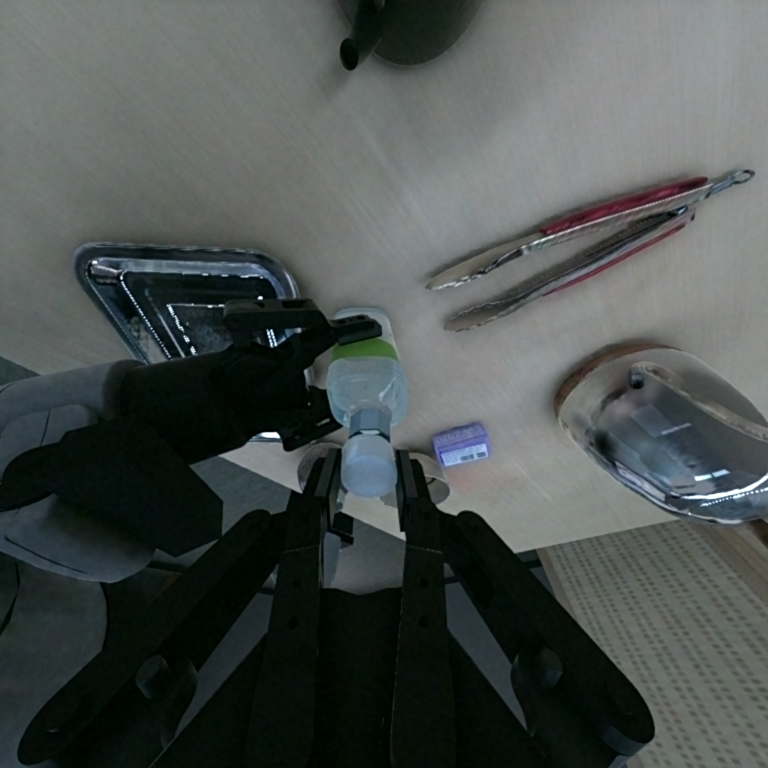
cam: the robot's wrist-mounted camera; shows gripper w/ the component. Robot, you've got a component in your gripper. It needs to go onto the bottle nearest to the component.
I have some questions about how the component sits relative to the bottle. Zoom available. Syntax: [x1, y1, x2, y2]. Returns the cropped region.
[320, 420, 430, 530]
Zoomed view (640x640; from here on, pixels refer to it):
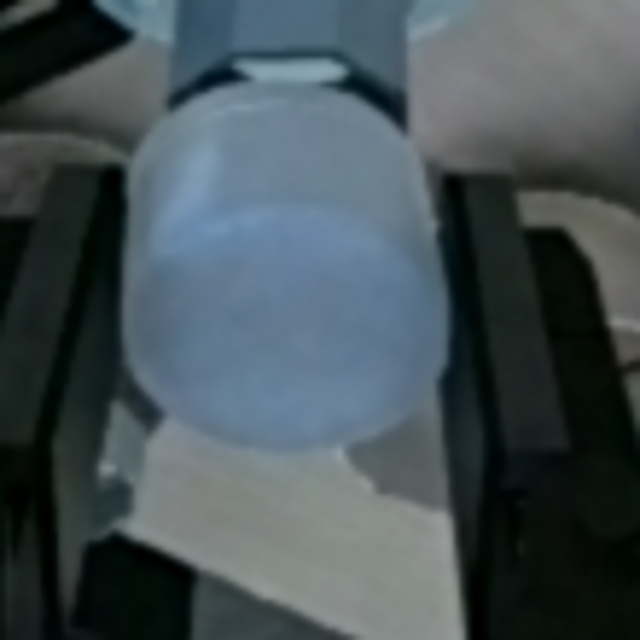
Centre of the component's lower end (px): (277, 199)
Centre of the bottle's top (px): (288, 128)
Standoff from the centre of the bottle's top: 5.7 mm
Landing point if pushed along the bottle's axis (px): (280, 154)

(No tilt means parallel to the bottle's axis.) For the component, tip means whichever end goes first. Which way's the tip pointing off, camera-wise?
Away from the camera.

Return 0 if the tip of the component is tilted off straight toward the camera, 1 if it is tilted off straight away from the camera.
1

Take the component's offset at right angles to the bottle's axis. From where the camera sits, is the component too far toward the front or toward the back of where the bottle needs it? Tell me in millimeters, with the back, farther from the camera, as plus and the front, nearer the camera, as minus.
+4.7 mm
